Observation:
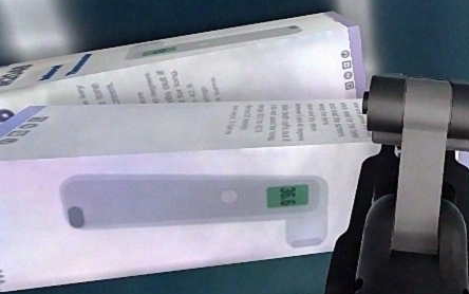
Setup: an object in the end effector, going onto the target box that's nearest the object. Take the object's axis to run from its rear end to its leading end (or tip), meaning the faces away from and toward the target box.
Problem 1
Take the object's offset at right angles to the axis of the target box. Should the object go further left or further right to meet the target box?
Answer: left

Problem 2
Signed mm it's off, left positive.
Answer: -22.0 mm

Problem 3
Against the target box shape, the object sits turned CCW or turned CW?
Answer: CW

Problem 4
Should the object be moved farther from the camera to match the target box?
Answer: No

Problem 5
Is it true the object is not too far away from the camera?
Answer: No

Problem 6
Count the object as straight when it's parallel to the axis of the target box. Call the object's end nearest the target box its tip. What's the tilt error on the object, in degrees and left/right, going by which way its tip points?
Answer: 10° right

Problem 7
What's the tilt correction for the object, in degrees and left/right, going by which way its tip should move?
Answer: 10° left

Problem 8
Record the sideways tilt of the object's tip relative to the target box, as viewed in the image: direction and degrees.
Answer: Right, 10°

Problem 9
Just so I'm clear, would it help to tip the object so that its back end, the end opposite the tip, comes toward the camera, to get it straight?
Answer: No
